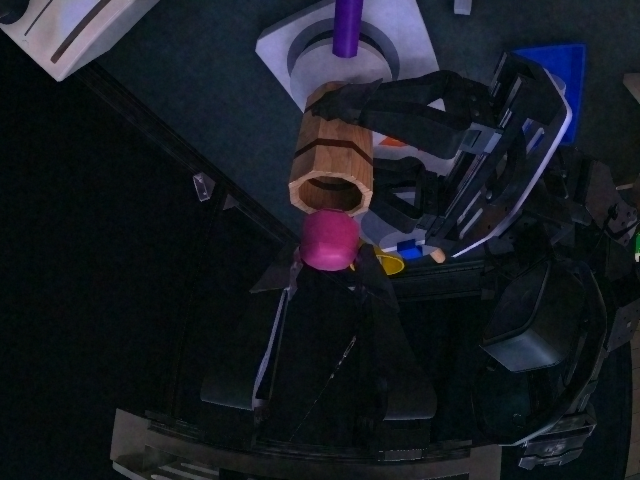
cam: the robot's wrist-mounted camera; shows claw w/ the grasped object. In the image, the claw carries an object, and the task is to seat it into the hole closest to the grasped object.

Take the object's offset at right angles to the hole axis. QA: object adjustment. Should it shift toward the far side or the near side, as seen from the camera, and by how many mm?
Near side, 2 mm
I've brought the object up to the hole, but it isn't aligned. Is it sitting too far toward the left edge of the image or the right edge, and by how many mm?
The right edge, 2 mm
